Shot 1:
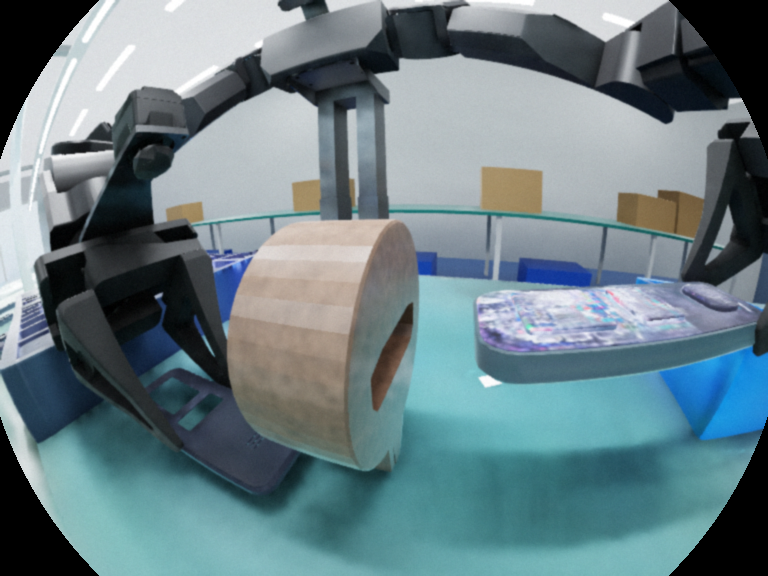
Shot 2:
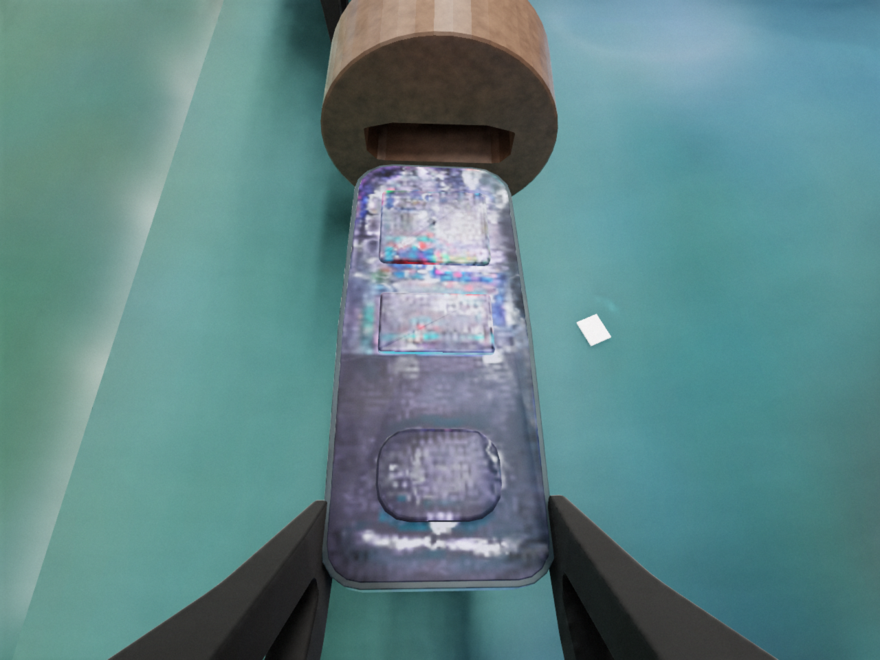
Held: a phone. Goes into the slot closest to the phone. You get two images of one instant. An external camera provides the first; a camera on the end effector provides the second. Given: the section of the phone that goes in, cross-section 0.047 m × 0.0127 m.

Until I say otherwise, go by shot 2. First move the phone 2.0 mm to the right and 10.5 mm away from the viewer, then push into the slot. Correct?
No. Tilt the phone's tail end 6 degrees away from the viewer, pivoting on its leading end. Turn it 2 degrees anticlockwise, as seen from its tail end. Then make that move, and push it straight in.
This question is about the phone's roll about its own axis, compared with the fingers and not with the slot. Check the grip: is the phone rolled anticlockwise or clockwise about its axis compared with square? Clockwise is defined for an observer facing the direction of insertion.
clockwise
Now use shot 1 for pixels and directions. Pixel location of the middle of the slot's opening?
(397, 347)
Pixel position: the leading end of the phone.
(474, 328)
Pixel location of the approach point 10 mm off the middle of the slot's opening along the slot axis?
(427, 350)
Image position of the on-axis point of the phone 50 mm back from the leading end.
(623, 320)
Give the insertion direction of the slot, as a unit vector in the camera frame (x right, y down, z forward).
[-0.96, -0.07, 0.28]
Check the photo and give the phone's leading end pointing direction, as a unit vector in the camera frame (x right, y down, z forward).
[-0.96, 0.04, 0.29]
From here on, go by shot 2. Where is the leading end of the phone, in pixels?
(432, 175)
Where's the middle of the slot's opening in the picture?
(439, 143)
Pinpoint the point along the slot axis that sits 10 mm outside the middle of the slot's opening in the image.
(438, 165)
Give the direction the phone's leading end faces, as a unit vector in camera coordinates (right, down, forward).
[-0.02, -0.86, 0.51]
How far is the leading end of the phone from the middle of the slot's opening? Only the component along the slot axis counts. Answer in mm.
24.0 mm
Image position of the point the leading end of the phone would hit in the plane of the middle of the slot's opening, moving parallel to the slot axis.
(433, 119)
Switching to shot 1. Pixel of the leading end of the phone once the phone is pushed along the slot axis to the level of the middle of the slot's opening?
(395, 321)
